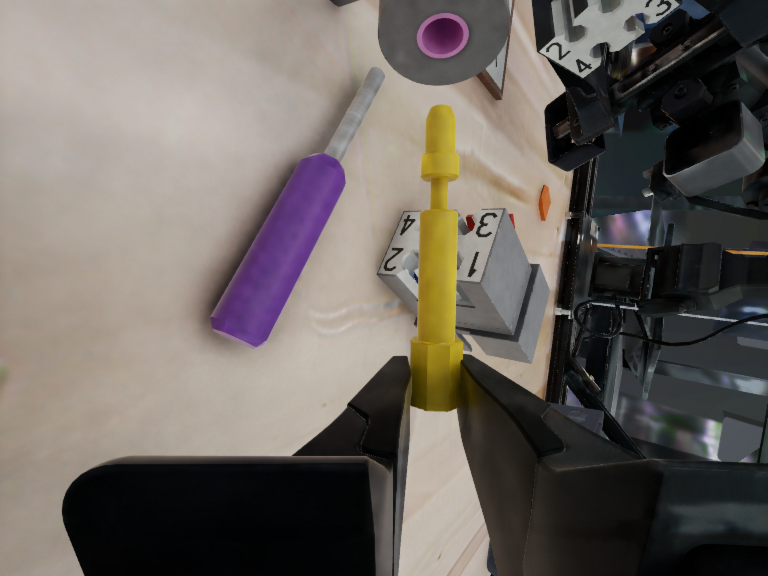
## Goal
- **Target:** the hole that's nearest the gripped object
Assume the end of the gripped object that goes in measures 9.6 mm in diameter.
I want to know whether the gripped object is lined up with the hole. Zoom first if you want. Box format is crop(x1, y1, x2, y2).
crop(290, 0, 580, 290)
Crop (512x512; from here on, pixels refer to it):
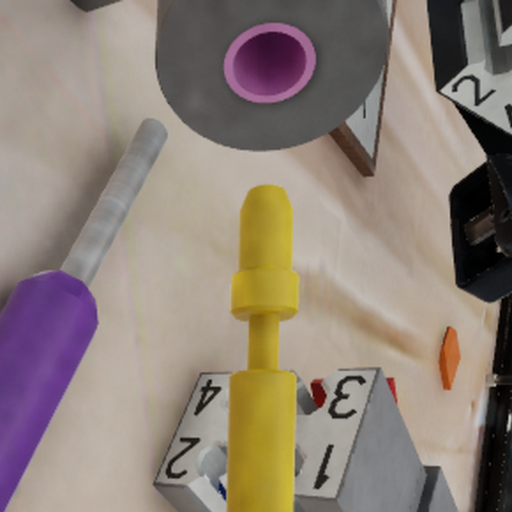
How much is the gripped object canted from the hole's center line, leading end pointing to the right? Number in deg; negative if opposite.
+1.4
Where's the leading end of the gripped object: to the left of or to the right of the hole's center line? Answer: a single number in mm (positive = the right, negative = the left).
0
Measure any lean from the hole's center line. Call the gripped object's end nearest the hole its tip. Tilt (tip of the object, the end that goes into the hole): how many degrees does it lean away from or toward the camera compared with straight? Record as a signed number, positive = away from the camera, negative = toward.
-20.0°
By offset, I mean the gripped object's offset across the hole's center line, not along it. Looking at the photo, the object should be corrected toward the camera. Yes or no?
Yes
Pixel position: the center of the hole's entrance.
(269, 65)
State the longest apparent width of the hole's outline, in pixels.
75
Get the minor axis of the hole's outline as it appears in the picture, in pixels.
63
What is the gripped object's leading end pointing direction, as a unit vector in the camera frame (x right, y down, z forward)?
[0.01, -1.00, -0.05]
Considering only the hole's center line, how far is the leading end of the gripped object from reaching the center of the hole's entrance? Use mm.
21 mm
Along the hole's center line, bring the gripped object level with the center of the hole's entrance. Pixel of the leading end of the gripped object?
(266, 75)
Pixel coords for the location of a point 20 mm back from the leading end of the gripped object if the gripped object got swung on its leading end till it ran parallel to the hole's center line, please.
(266, 315)
